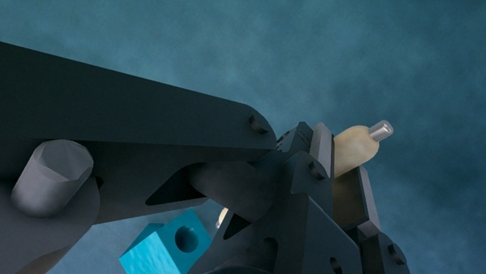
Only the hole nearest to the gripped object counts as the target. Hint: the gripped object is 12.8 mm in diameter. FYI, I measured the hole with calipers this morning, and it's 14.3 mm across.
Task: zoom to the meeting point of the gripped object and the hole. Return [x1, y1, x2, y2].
[150, 174, 250, 274]
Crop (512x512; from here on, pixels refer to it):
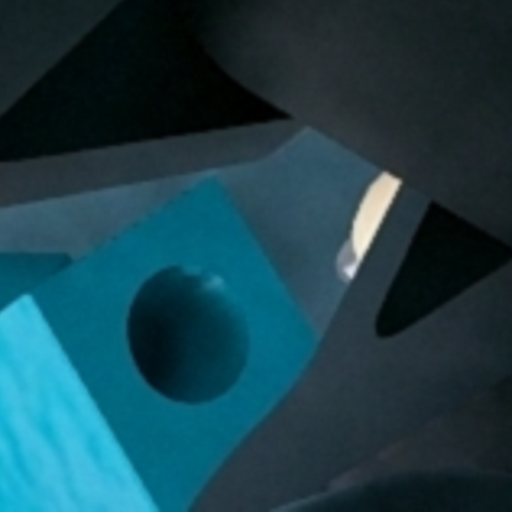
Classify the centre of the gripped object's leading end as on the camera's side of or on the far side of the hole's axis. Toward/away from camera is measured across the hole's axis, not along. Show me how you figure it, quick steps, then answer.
Leading end at x=347, y=268, hole at x=189, y=332
Gap along the axis ≈ 15.3 mm
Pushed straight in, it lands at x=271, y=313
Its miss has a component of 81.0 px away from the camera
Scale that way ≈ 8.09 px/mm
Offset = 81.0 / 8.09 = 10.0 mm
So: far side
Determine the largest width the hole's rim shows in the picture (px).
140
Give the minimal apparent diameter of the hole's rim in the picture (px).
120
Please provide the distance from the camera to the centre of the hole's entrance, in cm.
16.3 cm
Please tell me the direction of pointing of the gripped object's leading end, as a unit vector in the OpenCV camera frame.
[-0.61, 0.52, 0.60]
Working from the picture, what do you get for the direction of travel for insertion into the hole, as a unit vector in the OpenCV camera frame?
[-0.60, 0.52, 0.60]
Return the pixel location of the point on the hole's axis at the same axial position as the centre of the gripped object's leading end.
x=264, y=286
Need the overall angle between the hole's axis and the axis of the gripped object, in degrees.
1
